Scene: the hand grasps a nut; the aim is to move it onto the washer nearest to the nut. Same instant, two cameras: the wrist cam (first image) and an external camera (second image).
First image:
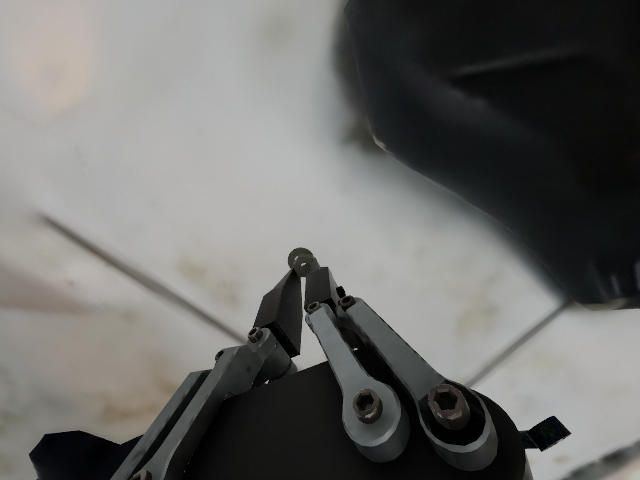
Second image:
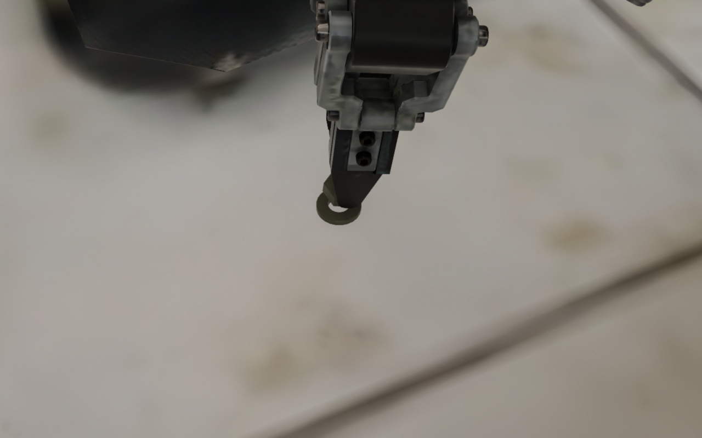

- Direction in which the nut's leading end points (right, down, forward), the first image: [-0.03, -0.38, 0.92]
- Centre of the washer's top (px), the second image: (338, 203)
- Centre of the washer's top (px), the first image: (300, 261)
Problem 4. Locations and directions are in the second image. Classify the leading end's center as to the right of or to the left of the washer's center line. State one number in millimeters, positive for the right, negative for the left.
+1.5
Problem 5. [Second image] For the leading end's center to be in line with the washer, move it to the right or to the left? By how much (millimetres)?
1.5 mm left
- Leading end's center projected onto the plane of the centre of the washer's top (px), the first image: (305, 261)
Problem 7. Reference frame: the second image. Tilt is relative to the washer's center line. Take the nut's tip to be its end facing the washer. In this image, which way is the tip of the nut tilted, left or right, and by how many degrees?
Left, 5 degrees
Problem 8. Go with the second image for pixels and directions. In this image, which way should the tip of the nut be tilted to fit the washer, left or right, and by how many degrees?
Right, 5 degrees
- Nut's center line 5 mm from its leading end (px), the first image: (305, 267)
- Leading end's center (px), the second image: (343, 193)
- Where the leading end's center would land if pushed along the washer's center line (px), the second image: (342, 198)
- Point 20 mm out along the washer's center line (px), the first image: (299, 274)
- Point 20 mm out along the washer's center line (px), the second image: (340, 169)
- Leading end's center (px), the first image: (305, 263)
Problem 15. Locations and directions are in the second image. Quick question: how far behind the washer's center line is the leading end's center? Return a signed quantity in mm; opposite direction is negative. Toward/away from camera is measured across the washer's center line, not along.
+2.8
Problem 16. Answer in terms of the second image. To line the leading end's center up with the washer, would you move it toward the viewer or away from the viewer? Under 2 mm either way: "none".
Toward
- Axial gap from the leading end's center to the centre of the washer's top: 3.0 mm
